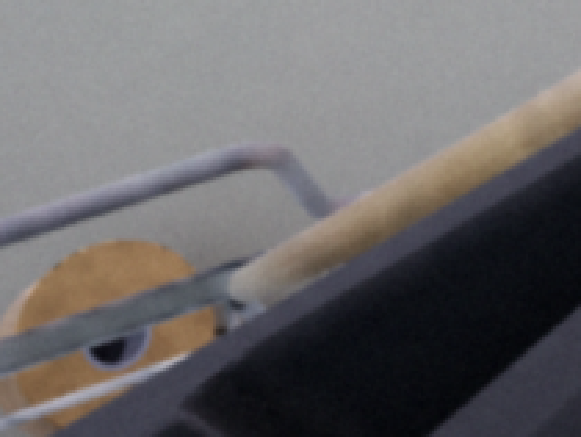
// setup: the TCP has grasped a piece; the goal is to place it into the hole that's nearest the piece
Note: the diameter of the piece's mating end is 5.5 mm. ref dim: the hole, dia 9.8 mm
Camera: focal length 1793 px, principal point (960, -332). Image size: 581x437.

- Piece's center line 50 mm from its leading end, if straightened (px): (339, 241)
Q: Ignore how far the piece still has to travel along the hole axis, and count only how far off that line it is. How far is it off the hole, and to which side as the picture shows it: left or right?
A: 1.3 mm to the right
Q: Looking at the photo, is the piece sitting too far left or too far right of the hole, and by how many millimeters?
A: Too far right, 1.3 mm
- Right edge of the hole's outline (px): (145, 337)
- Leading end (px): (246, 285)
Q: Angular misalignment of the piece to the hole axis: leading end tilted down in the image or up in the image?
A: Down
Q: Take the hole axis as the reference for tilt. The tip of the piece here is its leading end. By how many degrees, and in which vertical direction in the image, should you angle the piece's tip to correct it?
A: 3° up
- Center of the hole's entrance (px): (116, 336)
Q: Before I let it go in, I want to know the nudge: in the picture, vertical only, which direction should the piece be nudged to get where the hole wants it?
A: Up
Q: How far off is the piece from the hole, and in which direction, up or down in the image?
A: 1.4 mm down
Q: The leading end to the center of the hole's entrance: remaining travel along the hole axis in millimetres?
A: Hard to tell when looking along the axis: probably 71 to 110 mm. A look from the side would settle it.
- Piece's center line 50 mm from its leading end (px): (368, 223)
